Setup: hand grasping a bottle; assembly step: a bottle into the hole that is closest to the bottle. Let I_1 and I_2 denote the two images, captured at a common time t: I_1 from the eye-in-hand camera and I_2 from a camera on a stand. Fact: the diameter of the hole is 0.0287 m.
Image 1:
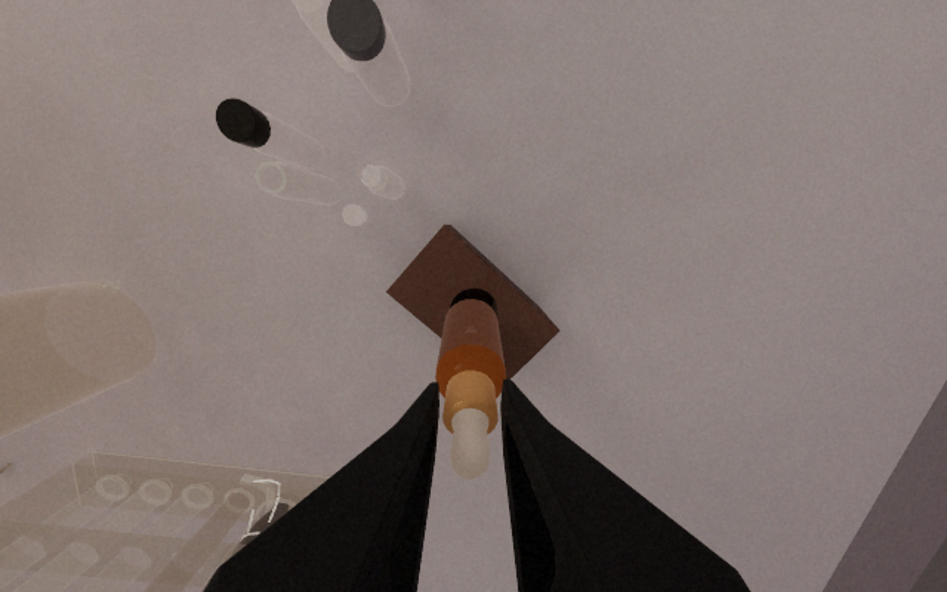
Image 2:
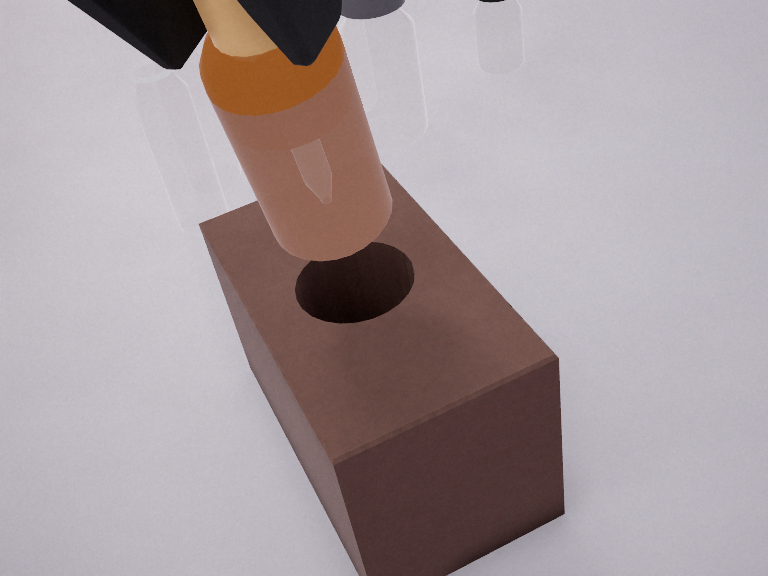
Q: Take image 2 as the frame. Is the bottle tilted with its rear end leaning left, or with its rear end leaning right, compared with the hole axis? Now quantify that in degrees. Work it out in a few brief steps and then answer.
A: Leading end at (333, 217)
30 mm back along its center line: (294, 117)
If it were straight, that would be at (306, 101)
The difference has a component of 15.0 px left
At about 4.95 px/mm, that's 15.0 / 4.95 = 3.0 mm
Its rear end leans asin(3.0 / 30) = 6° that way, so its leading end points right
Final answer: 6° left

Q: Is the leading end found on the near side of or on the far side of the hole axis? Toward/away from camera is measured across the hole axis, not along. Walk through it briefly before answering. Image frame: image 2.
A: Image 2: leading end at (333, 217), hole at (354, 280)
Image 1: leading end at (471, 321), hole at (473, 312)
Let g be the gap along the axis, d the offset away from image 2's camera, and s the offset to the right in image 2
s ≈ -1.3 mm
In image 2 it looks 15.0 mm out along the axis: 0.76 g + 0.65 d = 15.0
In image 1 it looks 5.0 mm out along the axis: 0.28 g - 0.83 d - 0.48 s = 5.0
Solving: g = 18.8 mm, d = 1.1 mm
Final answer: far side

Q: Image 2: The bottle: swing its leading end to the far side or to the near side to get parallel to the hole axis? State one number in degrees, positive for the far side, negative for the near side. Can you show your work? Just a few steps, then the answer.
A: If it were straight, the bottle would be seen about 53° from end-on
It's seen about 45° from end-on
Its rear end leans 53 - 45 = 8° to the near side, so its leading end points to the far side
Final answer: -8
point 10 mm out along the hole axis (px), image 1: (474, 317)
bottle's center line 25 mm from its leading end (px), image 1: (470, 348)
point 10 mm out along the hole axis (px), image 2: (347, 248)
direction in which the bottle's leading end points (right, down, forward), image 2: [0.22, 0.61, 0.76]
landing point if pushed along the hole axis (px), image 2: (348, 278)
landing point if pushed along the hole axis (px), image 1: (471, 311)

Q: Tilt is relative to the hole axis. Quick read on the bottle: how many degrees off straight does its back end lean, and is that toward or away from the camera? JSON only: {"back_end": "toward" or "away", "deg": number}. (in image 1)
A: {"back_end": "away", "deg": 10}

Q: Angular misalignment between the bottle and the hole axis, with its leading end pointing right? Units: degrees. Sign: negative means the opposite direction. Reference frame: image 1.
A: +1

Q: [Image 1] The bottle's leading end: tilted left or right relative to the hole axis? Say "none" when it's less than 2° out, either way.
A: none
